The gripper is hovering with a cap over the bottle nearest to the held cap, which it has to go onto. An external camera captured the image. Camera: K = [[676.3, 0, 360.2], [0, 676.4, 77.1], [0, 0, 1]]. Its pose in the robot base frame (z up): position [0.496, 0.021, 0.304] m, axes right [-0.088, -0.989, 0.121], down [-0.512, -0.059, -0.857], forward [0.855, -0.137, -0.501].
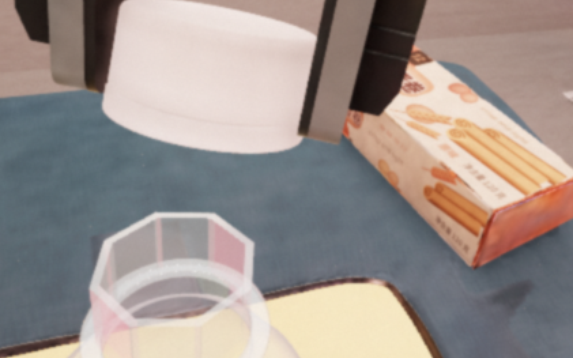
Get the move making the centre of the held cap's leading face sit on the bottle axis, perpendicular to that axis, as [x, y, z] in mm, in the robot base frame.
[-11.6, 3.4, 0.0]
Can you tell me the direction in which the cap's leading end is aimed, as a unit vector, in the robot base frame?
[-0.33, 0.14, -0.93]
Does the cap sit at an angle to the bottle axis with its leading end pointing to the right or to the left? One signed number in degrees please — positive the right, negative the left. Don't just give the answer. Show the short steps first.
Leading end at (205, 119)
10 mm back along its center line: (217, 60)
If it were straight, that would be at (206, 66)
The difference has a component of 11.4 px to the right
At about 6.48 px/mm, that's 11.4 / 6.48 = 1.8 mm
Its back end leans asin(1.8 / 10) = 10° that way, so its leading end points to the left
So: -10
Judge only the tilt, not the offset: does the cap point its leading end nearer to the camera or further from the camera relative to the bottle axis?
Nearer
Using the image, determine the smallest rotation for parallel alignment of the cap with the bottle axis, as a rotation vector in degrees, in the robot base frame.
[-8, -19, 0]
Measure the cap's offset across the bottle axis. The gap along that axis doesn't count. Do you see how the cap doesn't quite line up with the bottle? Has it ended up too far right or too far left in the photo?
It's ended up too far right.
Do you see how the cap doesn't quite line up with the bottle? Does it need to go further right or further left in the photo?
It needs to go further left.
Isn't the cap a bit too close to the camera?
No
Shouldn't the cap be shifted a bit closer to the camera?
Yes
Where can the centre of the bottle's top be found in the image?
(175, 263)
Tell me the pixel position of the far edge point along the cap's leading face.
(198, 95)
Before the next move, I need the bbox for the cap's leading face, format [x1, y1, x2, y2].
[101, 91, 302, 153]
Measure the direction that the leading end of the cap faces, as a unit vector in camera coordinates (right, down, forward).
[-0.22, 0.96, 0.16]
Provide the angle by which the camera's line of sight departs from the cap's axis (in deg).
75 degrees
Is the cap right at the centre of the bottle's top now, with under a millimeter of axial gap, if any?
No
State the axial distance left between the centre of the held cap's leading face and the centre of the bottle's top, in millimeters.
20.7 mm
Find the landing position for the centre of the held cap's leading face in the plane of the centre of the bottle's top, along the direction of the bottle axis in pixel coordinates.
(205, 215)
